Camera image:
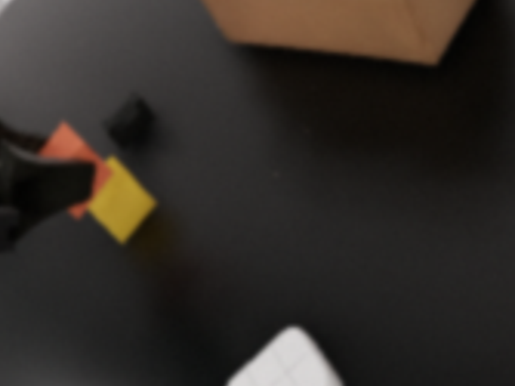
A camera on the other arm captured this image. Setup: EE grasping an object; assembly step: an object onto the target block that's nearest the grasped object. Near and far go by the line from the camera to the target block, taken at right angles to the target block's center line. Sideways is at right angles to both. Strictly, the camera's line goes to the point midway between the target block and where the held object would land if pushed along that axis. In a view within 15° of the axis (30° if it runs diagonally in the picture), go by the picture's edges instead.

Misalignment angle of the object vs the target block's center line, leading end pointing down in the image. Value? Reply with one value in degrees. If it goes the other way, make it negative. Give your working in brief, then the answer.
Leading end at (86, 184)
30 mm back along its center line: (57, 158)
If it were straight, that would be at (58, 154)
The difference has a component of 2.9 px down in the image
At about 1.72 px/mm, that's 2.9 / 1.72 = 1.7 mm
Its back end leans asin(1.7 / 30) = 3° that way, so its leading end points up in the image
Answer: -3
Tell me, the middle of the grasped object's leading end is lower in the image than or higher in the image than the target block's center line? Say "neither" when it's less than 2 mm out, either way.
lower
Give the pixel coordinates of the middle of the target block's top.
(103, 185)
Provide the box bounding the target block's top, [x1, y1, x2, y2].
[76, 154, 131, 217]
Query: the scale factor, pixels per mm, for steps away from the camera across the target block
0.8
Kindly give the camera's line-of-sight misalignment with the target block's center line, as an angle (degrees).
58
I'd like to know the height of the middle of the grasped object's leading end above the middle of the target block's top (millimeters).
17.4
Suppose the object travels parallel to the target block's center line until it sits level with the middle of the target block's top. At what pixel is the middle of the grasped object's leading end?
(101, 201)
